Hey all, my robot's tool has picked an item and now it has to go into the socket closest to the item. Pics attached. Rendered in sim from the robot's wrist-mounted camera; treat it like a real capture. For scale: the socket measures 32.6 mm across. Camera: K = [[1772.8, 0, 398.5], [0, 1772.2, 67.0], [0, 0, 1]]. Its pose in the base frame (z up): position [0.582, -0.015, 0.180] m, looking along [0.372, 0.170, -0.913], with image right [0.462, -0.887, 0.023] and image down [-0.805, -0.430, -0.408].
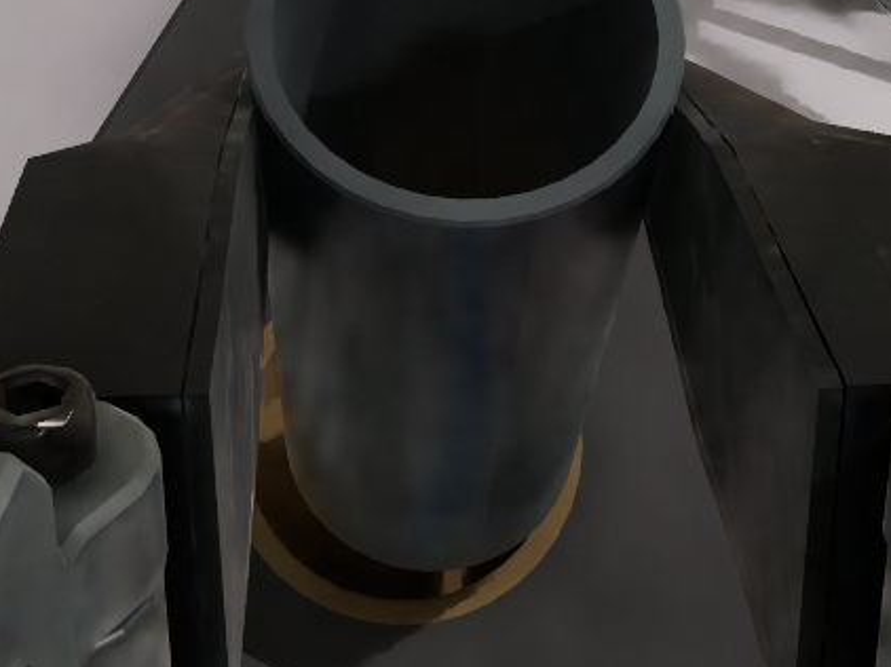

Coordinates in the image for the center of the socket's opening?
x=402, y=437

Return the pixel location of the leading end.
x=430, y=427

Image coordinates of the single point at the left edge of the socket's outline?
x=244, y=436

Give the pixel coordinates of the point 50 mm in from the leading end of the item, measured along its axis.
x=450, y=192

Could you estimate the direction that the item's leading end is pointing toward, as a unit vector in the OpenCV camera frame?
[-0.02, 0.53, 0.85]

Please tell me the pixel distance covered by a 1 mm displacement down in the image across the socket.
9.6

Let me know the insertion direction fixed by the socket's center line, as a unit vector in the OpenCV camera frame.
[-0.02, 0.41, 0.91]

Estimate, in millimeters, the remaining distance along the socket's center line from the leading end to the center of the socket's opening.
Unclear from nearly end-on: about 0 to 17 mm. A look from the side would help.

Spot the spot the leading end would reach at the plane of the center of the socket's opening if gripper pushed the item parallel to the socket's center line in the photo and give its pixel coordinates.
x=427, y=440

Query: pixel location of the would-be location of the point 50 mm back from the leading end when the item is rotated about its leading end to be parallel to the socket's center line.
x=455, y=279

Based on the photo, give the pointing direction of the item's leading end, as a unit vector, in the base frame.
[-0.12, -0.07, -0.99]

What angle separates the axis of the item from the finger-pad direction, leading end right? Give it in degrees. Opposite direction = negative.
-1

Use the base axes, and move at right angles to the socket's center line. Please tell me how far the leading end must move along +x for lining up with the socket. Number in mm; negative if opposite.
-1

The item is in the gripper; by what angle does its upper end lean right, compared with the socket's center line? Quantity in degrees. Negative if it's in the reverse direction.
0

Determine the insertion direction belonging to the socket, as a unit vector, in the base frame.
[0.00, 0.00, -1.00]

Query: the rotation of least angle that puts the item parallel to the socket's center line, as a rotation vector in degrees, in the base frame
[4, -7, 0]

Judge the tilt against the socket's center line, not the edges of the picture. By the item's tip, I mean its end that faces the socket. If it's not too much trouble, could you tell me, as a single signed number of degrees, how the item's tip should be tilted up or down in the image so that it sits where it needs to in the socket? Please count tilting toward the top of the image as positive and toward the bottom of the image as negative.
+8°
